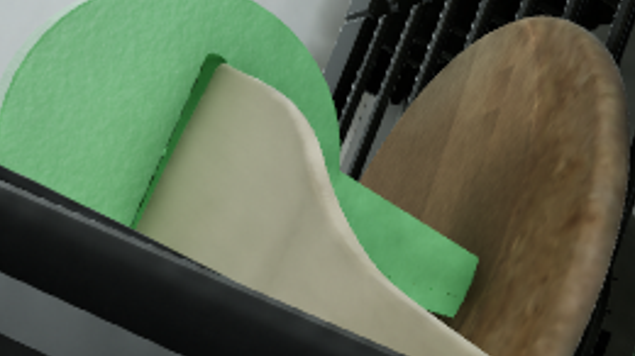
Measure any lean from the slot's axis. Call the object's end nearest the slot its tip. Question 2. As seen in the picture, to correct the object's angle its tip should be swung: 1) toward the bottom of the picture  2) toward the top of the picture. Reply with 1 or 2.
1
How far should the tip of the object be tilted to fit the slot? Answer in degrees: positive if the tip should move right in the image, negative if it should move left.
+3°
